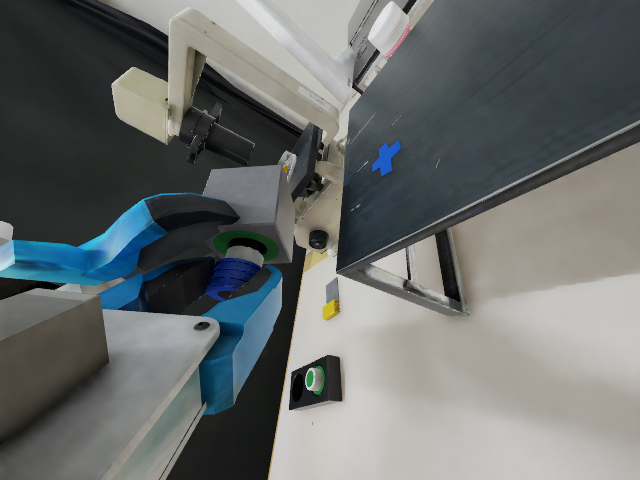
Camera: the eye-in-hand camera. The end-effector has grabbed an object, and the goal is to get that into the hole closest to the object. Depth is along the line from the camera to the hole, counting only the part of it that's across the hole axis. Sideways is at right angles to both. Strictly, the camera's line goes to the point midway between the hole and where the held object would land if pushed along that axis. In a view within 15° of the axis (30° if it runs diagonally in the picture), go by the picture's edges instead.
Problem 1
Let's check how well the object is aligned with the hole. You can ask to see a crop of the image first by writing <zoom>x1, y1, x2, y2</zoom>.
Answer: <zoom>200, 190, 300, 290</zoom>
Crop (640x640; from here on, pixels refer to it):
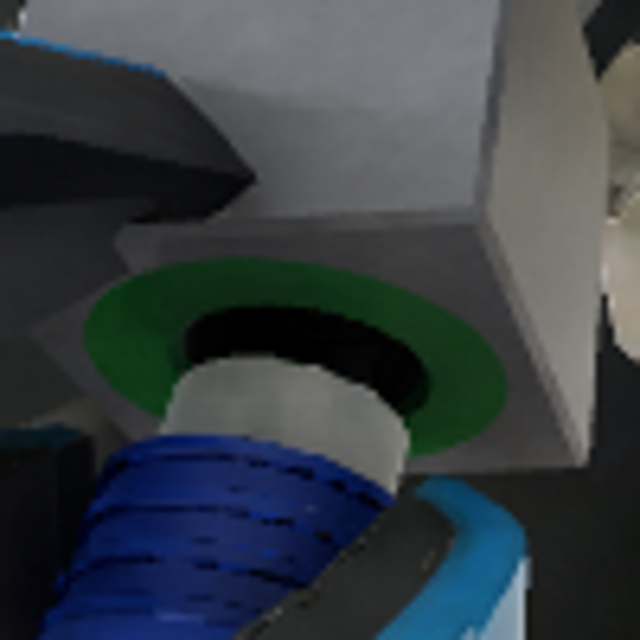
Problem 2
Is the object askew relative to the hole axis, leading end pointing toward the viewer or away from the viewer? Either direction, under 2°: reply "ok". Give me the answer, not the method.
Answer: ok
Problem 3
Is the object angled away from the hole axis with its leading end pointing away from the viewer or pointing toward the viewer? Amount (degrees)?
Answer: Away, 1°
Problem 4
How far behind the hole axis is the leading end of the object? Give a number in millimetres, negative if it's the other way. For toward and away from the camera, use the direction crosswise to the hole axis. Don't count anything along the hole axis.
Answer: 0
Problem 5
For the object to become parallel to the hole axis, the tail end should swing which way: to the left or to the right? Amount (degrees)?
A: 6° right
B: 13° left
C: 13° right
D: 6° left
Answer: A
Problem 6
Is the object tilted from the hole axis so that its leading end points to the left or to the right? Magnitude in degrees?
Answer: Right, 6°
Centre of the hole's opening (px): (301, 371)
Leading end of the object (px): (295, 415)
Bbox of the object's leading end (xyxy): [177, 352, 409, 470]
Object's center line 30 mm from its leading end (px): (232, 615)
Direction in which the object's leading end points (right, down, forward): [0.08, -0.82, 0.57]
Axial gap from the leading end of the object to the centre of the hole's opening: 7 mm
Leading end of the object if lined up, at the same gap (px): (293, 415)
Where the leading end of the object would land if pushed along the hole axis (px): (302, 371)
